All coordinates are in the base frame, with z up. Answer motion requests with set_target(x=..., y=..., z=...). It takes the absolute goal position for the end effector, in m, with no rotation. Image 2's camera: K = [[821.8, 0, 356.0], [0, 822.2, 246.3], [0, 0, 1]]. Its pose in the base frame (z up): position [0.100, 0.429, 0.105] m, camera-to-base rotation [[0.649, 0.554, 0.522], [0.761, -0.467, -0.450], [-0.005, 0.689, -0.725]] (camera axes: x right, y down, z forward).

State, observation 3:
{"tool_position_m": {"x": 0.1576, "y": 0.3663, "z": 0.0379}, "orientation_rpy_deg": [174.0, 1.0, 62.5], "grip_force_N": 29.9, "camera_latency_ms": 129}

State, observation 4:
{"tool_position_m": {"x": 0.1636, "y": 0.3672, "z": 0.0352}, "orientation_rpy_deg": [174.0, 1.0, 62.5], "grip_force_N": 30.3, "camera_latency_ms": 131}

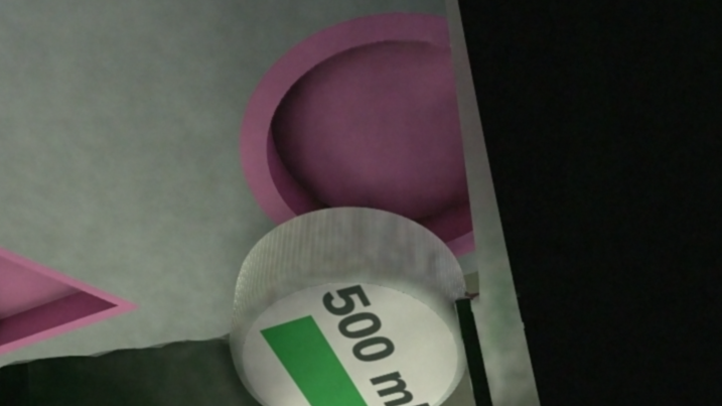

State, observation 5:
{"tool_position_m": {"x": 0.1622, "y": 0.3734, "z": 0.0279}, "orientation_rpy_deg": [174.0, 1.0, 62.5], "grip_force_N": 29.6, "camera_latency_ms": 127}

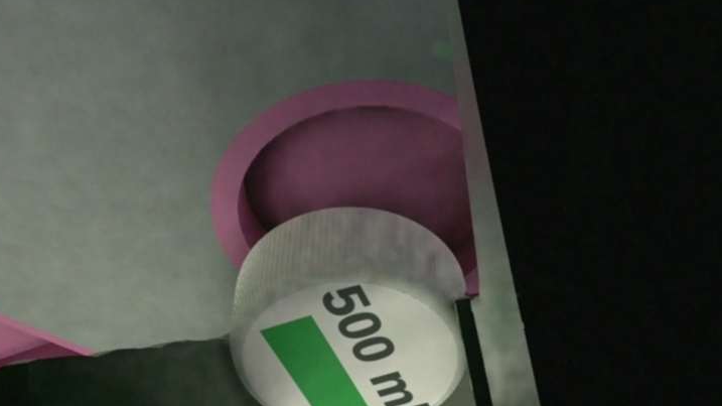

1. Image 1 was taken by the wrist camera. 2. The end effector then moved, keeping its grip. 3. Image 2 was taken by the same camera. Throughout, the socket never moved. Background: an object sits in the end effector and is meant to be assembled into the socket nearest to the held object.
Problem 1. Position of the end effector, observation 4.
{"x": 0.1636, "y": 0.3672, "z": 0.0352}

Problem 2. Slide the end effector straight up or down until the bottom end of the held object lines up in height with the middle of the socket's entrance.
set_target(x=0.1622, y=0.3734, z=0.0210)

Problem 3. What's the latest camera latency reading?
127 ms
